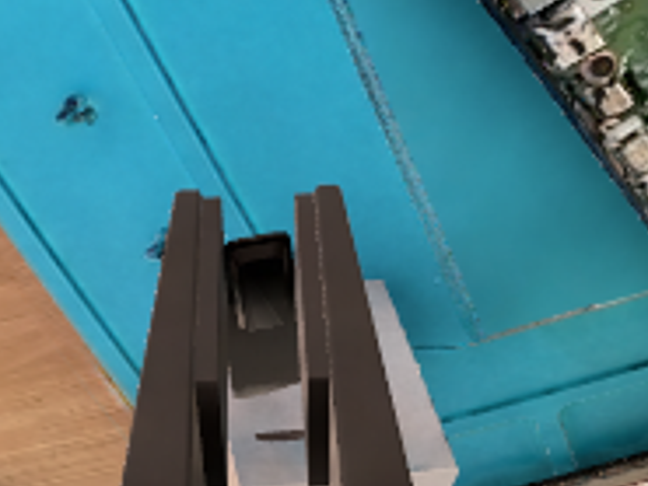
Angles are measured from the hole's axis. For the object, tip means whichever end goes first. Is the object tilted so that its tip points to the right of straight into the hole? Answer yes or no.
yes
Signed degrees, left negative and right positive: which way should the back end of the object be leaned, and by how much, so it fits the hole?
+5°
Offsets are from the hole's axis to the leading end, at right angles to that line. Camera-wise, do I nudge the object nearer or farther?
farther
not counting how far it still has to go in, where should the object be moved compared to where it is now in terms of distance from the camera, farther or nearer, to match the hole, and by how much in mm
farther, 2 mm
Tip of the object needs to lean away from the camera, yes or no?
No
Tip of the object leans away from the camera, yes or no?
Yes
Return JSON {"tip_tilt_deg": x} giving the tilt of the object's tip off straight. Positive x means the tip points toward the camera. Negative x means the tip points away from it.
{"tip_tilt_deg": -22}
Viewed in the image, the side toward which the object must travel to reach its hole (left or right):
Right
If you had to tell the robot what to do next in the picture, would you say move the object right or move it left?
I'd say move it right.
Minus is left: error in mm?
-6 mm
